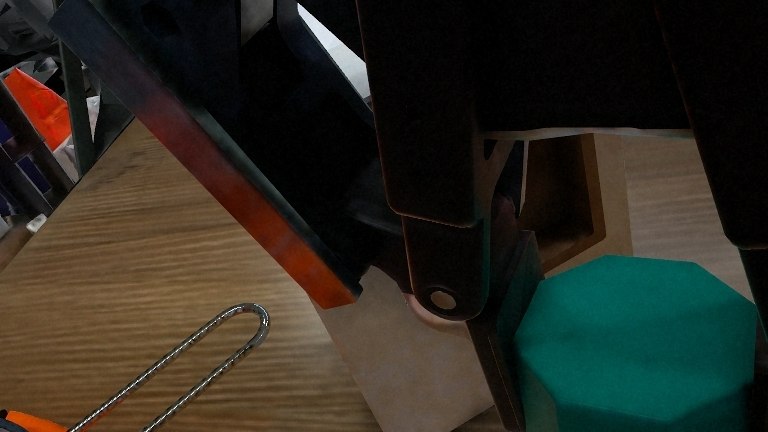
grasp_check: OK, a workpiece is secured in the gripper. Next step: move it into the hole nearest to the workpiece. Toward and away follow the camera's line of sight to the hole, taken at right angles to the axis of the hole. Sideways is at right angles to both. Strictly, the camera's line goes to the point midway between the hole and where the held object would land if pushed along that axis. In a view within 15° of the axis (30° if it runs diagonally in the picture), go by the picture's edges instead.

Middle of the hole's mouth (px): [514, 206]
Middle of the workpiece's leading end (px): [579, 344]
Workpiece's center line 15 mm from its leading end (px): [623, 393]
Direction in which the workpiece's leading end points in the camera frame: [-0.29, -0.43, 0.85]
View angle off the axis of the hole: 45 degrees
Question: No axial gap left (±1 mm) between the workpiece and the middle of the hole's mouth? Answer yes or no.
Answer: No
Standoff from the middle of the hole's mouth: 32.2 mm
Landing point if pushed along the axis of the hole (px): [496, 261]
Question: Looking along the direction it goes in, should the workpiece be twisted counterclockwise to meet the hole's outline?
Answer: Yes.
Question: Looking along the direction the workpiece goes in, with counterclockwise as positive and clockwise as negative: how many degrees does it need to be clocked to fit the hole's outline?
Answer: 6°
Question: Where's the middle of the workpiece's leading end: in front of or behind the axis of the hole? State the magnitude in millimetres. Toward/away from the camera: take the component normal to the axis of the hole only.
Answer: 8.6 mm behind
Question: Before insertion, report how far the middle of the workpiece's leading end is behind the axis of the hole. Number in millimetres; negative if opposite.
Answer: +8.6
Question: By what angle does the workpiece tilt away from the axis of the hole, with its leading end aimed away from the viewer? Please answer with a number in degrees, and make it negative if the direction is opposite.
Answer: +7
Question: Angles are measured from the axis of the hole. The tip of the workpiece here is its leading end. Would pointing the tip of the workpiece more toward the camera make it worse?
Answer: No
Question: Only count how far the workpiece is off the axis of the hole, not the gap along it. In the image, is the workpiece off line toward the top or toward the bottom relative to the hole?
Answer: Toward the bottom
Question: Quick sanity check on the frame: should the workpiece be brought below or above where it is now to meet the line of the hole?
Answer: Above
